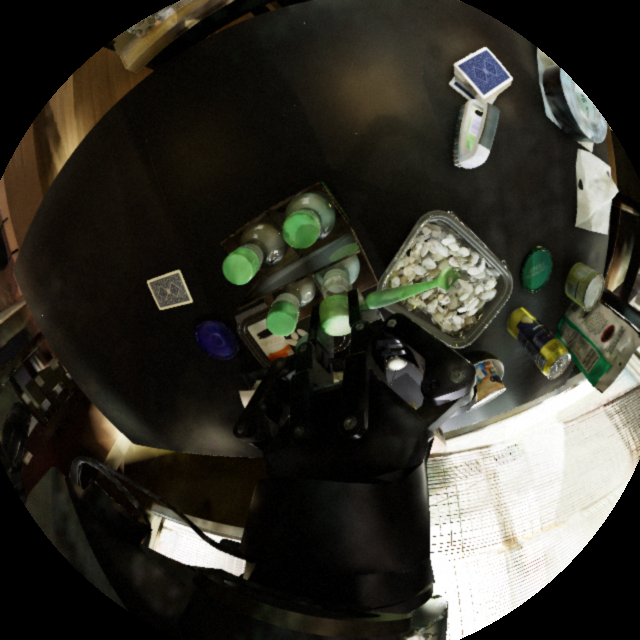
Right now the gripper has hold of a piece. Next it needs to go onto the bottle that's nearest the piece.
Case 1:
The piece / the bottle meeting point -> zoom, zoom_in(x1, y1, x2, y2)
zoom_in(280, 260, 380, 360)
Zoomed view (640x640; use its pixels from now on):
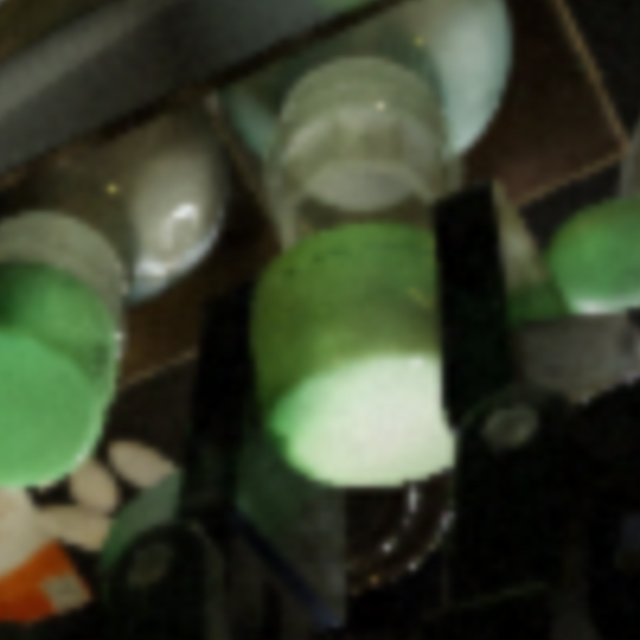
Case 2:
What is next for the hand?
Swing the piece's back end 6° left and 22° toward the camera, pivoting on its leading end. Move the piece 2.5 mm toward the camera. Then guide it straight on.
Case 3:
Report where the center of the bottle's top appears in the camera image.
(364,235)
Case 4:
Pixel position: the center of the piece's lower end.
(363,296)
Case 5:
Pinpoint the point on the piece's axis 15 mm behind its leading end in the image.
(379,404)
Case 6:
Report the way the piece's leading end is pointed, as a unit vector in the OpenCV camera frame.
[-0.07, -0.80, 0.60]
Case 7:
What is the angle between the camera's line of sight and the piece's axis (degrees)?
50°
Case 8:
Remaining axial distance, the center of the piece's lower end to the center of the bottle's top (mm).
10.4 mm
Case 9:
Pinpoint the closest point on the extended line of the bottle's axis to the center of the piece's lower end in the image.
(365,276)
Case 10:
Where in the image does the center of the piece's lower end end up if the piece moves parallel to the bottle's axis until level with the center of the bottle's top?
(362,255)
